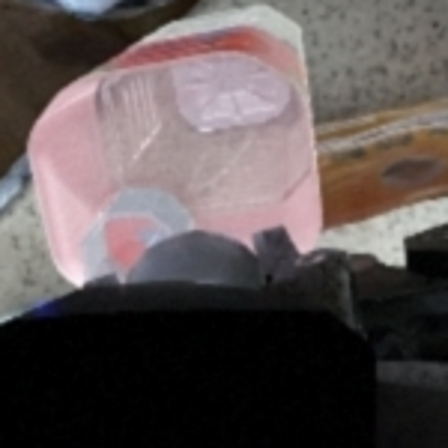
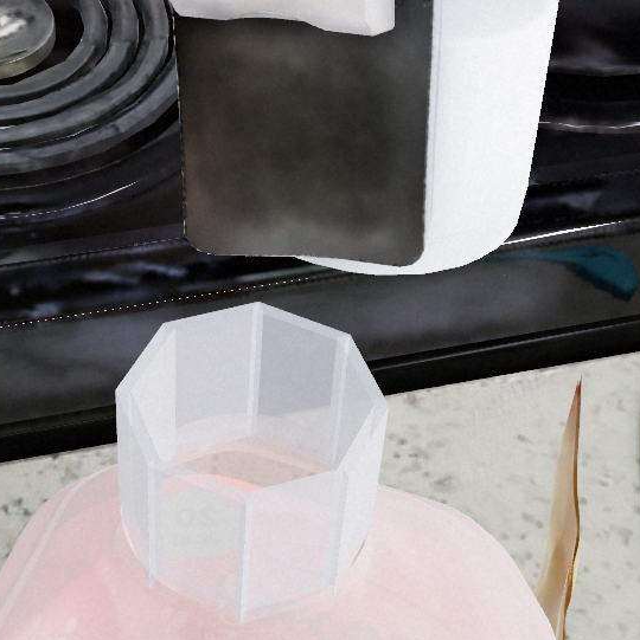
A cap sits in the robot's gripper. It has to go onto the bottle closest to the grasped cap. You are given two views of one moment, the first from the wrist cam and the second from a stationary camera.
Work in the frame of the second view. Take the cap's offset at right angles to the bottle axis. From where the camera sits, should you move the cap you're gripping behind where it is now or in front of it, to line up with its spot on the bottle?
In front
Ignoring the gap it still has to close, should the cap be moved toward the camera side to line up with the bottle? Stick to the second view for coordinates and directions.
Yes
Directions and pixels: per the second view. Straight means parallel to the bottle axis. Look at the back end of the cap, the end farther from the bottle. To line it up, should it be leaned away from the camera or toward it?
Toward it
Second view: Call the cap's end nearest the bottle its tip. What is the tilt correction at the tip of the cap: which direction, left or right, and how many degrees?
Right, 4°
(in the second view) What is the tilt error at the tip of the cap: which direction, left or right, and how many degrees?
Left, 4°
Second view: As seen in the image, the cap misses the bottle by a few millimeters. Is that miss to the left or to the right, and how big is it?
To the right, 9 mm
